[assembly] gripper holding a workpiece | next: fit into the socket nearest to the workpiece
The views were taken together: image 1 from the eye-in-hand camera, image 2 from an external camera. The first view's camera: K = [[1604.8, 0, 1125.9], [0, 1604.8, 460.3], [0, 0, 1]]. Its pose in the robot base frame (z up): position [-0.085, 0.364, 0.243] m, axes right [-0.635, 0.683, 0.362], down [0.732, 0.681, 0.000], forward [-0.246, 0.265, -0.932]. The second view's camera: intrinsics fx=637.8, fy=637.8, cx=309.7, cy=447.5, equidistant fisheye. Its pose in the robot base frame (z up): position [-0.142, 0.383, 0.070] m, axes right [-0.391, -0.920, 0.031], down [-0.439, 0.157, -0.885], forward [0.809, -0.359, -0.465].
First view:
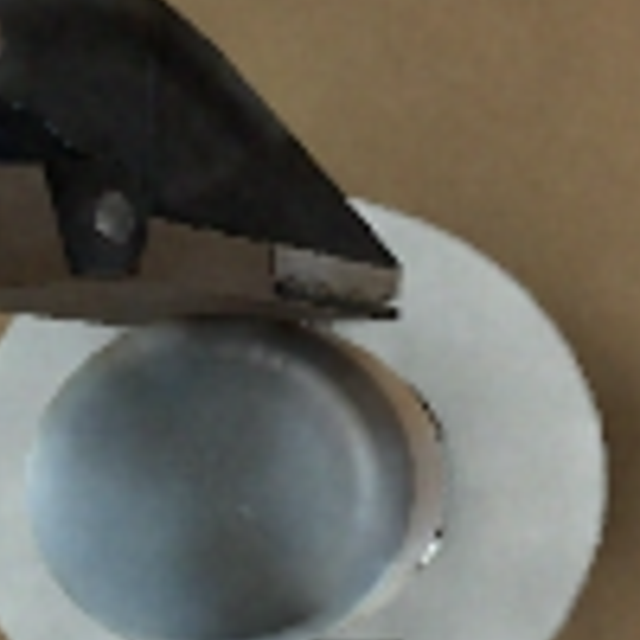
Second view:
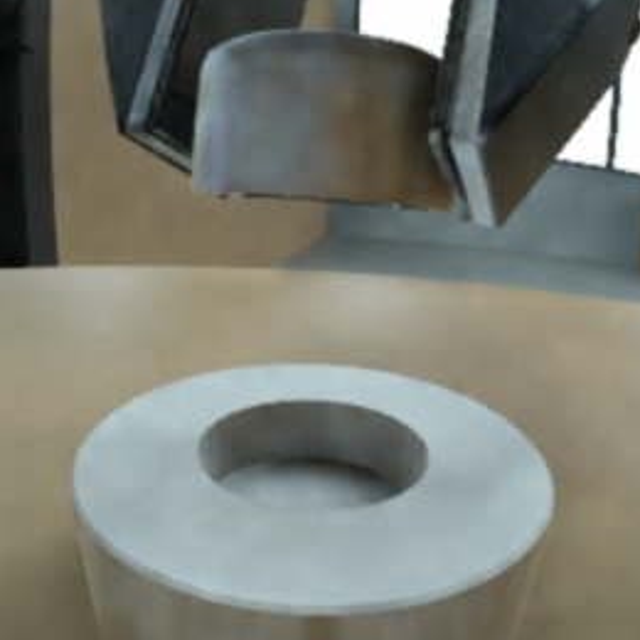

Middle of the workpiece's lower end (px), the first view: (270, 484)
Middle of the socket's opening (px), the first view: (302, 482)
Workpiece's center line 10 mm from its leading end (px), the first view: (242, 485)
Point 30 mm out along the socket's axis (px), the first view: (268, 486)
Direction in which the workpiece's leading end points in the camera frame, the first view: [-0.25, 0.00, 0.97]
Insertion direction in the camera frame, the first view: [-0.36, 0.00, 0.93]
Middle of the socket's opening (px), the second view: (313, 446)
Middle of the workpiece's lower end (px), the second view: (321, 200)
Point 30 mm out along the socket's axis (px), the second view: (320, 237)
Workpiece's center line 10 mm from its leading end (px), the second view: (328, 122)
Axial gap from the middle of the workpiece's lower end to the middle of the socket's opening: 35 mm
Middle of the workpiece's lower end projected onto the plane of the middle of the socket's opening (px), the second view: (312, 449)
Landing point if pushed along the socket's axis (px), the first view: (310, 480)

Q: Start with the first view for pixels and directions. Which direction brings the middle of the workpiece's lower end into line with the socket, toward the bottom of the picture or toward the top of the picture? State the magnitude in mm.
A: 0 mm

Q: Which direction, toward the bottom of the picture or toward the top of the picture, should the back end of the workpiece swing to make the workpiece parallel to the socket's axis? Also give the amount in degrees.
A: 0.0°

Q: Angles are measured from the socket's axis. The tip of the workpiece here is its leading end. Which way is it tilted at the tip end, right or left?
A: right
